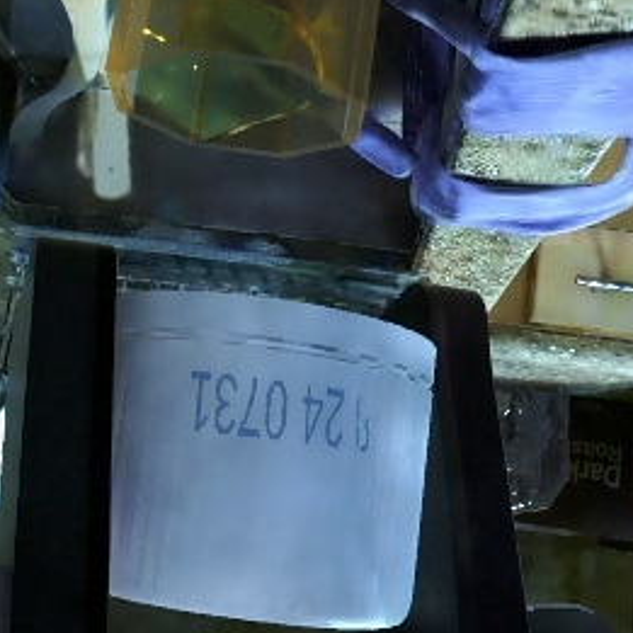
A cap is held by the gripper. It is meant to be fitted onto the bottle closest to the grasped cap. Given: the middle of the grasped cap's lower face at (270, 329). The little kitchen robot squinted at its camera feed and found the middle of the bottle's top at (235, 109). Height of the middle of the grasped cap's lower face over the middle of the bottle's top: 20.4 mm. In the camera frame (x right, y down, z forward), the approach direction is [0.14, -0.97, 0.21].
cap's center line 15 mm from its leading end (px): (248, 492)
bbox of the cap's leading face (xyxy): [108, 288, 436, 361]
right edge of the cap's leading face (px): (434, 352)
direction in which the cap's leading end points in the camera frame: [0.13, -0.97, 0.20]
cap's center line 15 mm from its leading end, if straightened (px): (247, 492)
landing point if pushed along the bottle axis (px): (300, 124)
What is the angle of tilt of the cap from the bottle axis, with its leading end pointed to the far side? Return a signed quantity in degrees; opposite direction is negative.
-1
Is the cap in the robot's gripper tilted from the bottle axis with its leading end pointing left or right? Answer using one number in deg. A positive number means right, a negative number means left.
-1
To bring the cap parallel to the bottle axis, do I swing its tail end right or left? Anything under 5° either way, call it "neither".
neither
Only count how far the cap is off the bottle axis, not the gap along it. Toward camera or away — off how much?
1.3 mm away from the camera.
